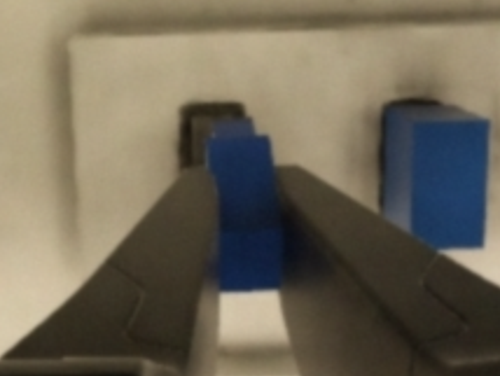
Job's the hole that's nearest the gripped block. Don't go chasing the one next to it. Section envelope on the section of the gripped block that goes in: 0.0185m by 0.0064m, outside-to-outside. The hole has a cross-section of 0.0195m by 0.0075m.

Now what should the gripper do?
Tilt the gripped block's back end 14° toward the top of the picture, pivoting on its leading end. Move the gripped block 2.8 mm to the left and 2.7 mm toward the bottom of the picture. Then slide it straight in.

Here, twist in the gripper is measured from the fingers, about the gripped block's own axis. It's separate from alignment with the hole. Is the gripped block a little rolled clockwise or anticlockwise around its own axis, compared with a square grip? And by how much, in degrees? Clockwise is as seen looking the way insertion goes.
Anticlockwise, 1°
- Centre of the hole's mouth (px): (213,168)
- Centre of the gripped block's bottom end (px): (233,169)
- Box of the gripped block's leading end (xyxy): [211, 116, 253, 218]
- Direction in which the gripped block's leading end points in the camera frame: [0.01, -0.41, 0.91]
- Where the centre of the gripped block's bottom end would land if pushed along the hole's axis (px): (228,154)
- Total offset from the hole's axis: 3.8 mm
